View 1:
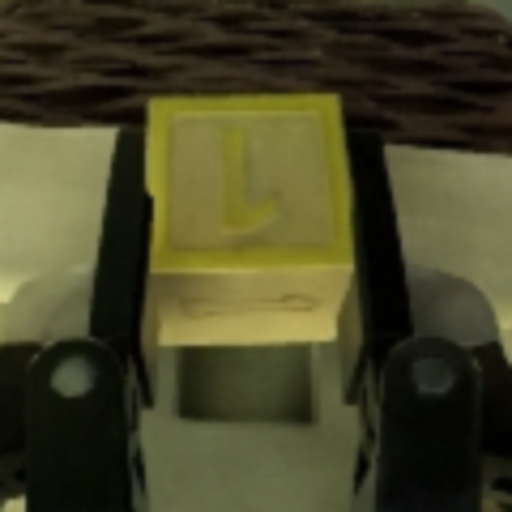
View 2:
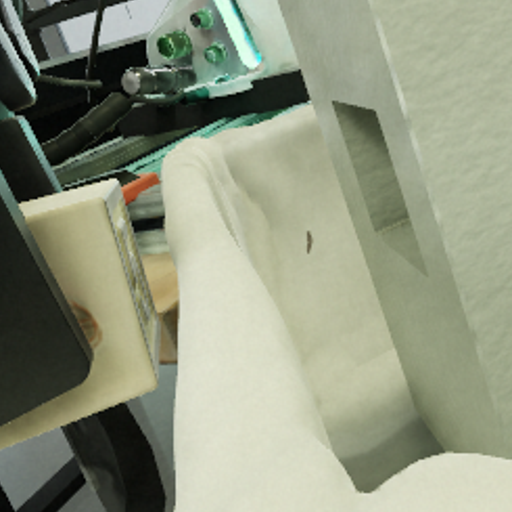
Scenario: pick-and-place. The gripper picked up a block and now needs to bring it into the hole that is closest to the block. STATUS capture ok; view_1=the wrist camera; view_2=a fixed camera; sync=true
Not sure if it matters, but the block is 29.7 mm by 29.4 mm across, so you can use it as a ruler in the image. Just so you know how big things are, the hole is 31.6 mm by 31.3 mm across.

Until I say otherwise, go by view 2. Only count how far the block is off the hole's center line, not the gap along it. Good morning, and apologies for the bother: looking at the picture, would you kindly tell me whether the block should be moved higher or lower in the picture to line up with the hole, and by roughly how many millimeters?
Lower, by 1.2 mm
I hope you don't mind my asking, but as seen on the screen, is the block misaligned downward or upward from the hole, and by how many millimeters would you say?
Upward, 1.2 mm
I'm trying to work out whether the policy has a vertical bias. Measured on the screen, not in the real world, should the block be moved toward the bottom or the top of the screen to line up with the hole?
Bottom
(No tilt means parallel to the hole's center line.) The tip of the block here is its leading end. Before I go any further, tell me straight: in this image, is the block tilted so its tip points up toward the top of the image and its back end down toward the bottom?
No
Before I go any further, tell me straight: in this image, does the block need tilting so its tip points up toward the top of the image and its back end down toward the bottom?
Yes
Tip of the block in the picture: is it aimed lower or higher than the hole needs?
lower
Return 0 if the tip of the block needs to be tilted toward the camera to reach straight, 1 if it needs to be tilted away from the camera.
0
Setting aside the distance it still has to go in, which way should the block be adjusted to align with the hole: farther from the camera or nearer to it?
Farther
